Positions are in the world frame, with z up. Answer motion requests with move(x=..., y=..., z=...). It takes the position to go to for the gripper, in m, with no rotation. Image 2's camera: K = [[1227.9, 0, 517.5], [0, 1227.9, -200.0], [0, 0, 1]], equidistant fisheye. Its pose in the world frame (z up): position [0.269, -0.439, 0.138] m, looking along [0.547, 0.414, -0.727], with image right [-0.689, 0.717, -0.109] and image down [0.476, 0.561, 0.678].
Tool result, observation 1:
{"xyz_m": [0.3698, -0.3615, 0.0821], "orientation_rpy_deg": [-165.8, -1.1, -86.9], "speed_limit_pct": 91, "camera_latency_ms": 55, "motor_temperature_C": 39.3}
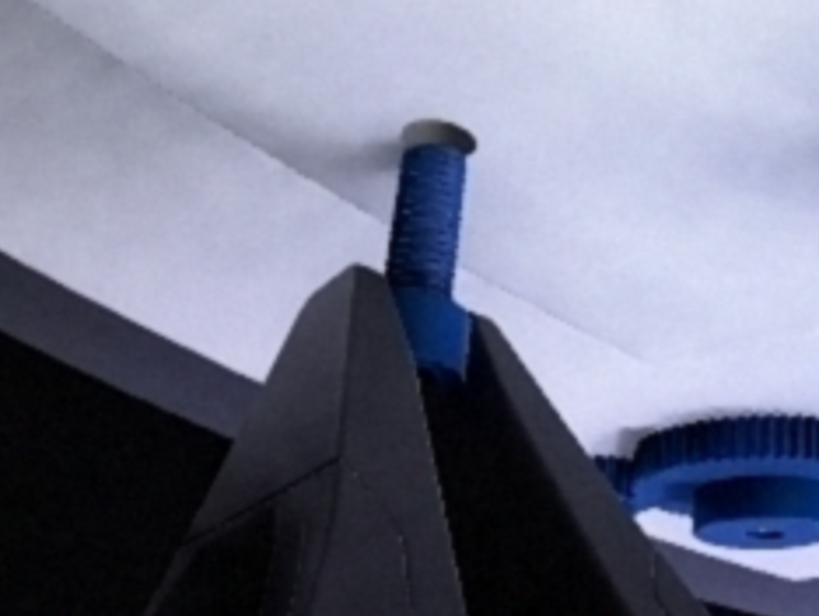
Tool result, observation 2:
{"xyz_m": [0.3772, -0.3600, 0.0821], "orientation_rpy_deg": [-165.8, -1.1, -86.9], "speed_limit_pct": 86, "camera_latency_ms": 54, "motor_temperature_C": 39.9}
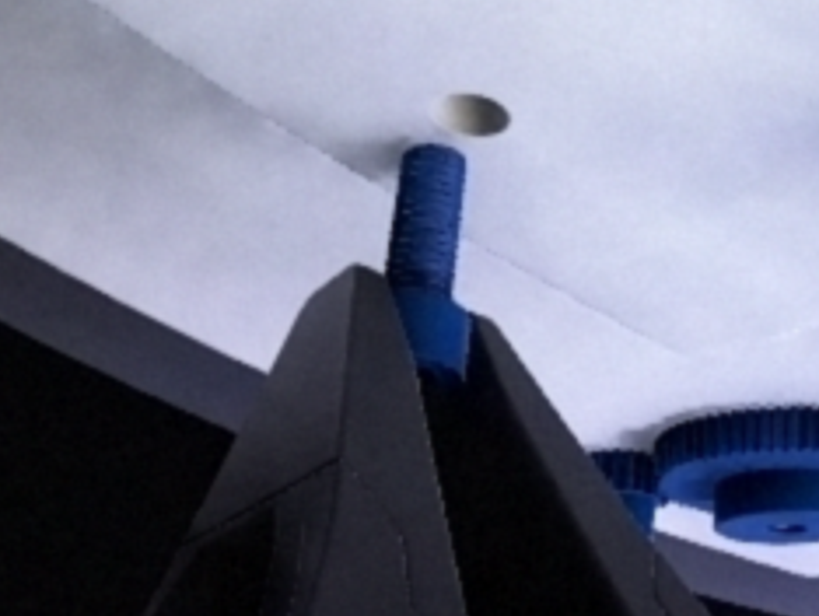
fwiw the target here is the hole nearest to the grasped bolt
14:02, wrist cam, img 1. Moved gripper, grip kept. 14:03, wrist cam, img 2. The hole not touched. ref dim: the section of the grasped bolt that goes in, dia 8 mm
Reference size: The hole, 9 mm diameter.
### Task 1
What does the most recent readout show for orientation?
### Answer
[-165.8, -1.1, -86.9]
